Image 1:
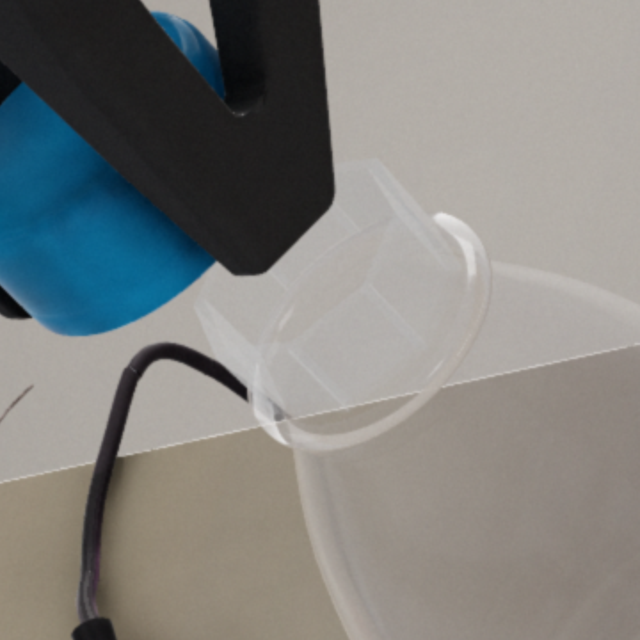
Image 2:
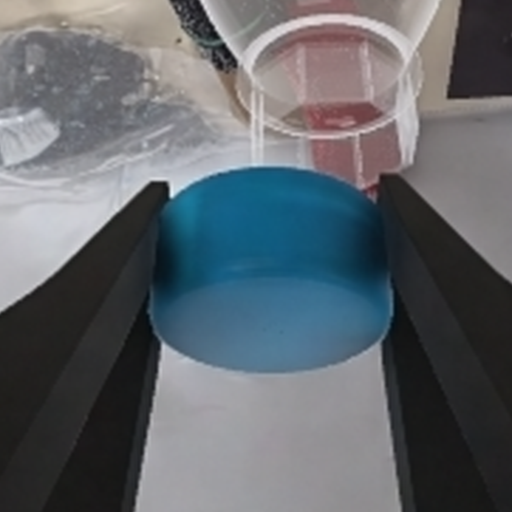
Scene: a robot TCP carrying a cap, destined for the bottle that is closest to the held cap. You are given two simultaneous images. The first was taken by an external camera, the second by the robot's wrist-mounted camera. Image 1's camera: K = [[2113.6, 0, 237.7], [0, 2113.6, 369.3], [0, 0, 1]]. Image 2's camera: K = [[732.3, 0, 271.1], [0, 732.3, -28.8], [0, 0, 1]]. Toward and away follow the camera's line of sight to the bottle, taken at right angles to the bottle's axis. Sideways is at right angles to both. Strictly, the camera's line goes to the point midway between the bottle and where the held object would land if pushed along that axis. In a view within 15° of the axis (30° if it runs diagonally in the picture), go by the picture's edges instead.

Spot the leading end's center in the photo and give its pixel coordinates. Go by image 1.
[152, 213]
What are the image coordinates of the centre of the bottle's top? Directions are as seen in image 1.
[296, 257]
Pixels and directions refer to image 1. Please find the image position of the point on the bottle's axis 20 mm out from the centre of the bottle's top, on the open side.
[179, 136]
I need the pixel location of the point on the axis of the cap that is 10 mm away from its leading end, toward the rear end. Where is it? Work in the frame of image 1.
[92, 151]
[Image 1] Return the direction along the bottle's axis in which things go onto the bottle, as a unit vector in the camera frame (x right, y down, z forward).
[0.59, 0.57, 0.57]
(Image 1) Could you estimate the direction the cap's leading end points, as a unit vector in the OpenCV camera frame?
[0.58, 0.59, 0.55]
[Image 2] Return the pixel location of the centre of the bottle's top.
[333, 147]
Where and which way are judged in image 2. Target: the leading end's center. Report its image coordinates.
[271, 229]
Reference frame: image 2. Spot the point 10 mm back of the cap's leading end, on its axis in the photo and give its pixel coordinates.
[270, 297]
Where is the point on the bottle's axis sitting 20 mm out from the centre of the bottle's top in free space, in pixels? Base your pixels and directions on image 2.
[342, 274]
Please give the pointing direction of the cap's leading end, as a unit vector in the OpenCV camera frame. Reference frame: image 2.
[0.00, -0.66, 0.75]
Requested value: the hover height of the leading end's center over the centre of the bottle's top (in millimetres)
12.1 mm
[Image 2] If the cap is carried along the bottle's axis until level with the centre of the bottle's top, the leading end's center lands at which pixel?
[270, 157]
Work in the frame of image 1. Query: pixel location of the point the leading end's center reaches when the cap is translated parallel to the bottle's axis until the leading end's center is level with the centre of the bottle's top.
[221, 282]
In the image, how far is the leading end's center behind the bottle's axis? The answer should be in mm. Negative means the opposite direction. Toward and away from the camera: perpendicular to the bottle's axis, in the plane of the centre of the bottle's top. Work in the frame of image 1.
+6.7
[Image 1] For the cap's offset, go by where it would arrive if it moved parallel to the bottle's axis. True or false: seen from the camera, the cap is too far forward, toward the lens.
False
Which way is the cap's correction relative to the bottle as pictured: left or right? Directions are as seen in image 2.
Right
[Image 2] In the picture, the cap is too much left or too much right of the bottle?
Too much left
